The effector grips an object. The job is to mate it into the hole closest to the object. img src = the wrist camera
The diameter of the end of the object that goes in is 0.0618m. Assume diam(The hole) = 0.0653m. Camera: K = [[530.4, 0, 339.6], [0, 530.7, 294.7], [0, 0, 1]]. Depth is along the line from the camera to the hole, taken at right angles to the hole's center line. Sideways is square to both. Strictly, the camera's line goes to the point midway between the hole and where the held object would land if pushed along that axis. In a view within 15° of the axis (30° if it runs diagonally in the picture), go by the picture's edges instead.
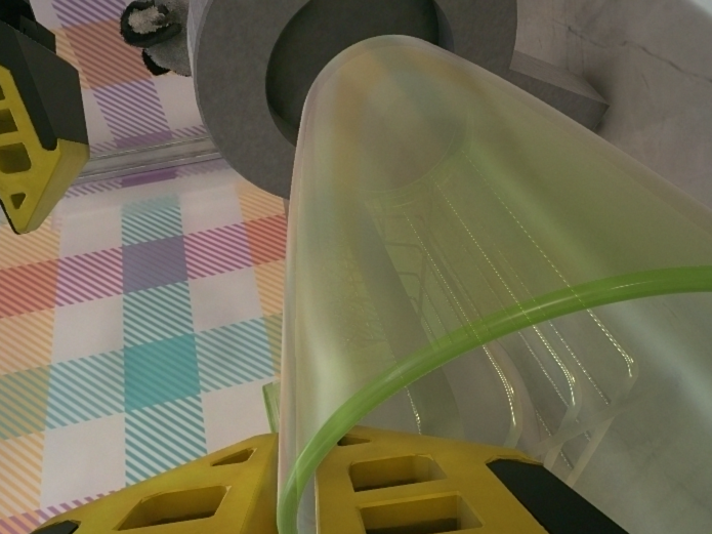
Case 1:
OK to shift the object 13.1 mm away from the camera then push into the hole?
No. That move goes the wrong way. Swing the object's rear end 14.4 degrees away from the camera, pivoting on its leading end. Shift the object 13.1 mm toward the camera. Then guide it straight in.
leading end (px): [385, 124]
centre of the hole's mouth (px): [362, 82]
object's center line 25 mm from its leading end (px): [400, 156]
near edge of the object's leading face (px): [345, 47]
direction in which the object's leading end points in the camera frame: [-0.13, -0.64, 0.76]
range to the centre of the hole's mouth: 19.2 cm
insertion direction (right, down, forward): [-0.25, -0.77, 0.59]
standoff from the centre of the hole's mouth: 9.0 mm
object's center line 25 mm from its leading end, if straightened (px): [408, 170]
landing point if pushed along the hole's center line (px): [377, 110]
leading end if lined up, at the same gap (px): [369, 97]
